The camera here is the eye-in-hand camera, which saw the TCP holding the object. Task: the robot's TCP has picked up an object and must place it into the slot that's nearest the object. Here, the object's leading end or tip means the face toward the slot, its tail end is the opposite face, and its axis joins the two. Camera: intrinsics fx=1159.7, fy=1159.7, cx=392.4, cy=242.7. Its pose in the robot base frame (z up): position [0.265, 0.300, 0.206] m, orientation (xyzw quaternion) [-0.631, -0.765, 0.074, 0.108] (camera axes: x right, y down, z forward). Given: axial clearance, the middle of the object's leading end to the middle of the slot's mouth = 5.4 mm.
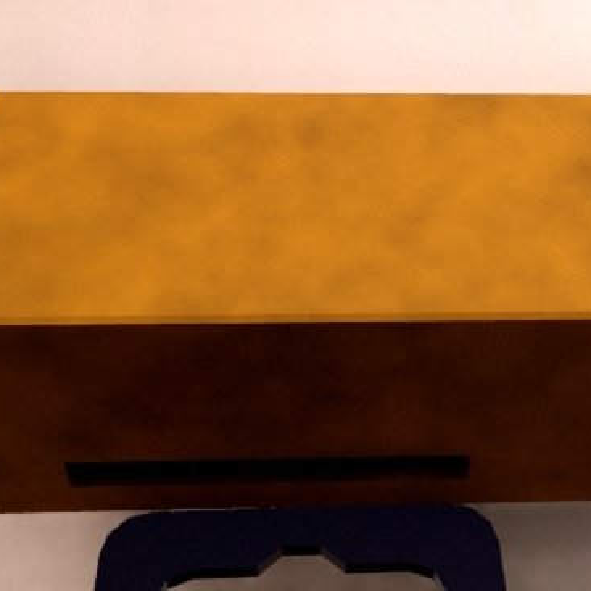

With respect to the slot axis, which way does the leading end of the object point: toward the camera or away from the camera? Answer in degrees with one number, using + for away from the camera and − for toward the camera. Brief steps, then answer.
If it were straight, the object would be seen about 58° from end-on
It's seen about 57° from end-on
Its tail end leans 58 - 57 = 1° toward the camera, so its leading end points away from the camera
So: +1
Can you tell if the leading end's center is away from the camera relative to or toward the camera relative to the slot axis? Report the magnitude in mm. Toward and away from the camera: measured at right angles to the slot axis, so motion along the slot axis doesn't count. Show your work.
Leading end at [301, 511], slot at [271, 471]
Gap along the axis ≈ 5.4 mm
Pushed straight in, it lands at [301, 468]
Its miss has a component of 2.2 px toward the camera
Scale that way ≈ 5.24 px/mm
Offset = 2.2 / 5.24 = 0.4 mm
So: 0.4 mm toward
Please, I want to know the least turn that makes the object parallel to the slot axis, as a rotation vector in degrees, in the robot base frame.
[0, 1, 0]
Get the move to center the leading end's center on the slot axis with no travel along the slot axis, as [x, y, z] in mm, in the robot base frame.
[0.9, -3.2, -0.3]
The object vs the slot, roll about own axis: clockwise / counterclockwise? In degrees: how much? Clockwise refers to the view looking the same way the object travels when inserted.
1 degree counterclockwise
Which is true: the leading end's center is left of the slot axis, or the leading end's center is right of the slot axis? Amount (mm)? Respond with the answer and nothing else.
3.3 mm right
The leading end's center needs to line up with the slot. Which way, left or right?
left
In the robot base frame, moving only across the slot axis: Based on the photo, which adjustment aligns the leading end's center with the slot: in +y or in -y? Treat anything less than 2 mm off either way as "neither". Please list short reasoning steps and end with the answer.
Move right ≈ -3.3 mm, along [-0.19, 0.98, -0.02]
Move away from the camera ≈ 0.4 mm, along [0.51, 0.08, -0.86]
y: -3.3 × 0.98 + 0.4 × 0.08 = -3.2 mm
So: -y
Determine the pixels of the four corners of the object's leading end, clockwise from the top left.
[120, 512], [477, 501], [476, 510], [123, 522]
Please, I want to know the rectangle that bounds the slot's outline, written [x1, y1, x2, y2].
[64, 455, 471, 487]
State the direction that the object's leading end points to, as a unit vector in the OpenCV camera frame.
[-0.06, -0.69, 0.72]
